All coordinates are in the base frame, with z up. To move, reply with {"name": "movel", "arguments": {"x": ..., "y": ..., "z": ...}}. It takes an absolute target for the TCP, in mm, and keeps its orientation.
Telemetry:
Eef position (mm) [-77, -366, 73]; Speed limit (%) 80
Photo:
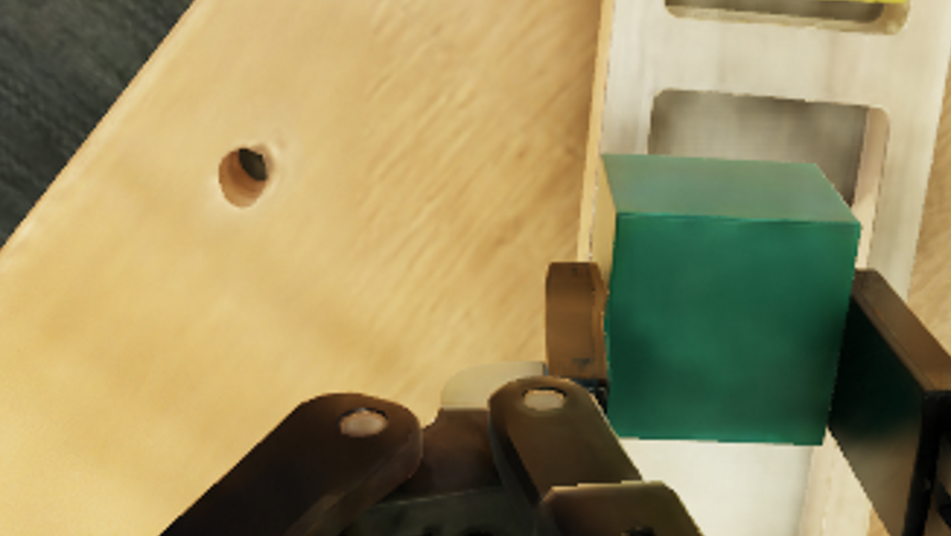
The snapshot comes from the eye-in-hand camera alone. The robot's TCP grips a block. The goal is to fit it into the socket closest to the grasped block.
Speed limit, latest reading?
80%
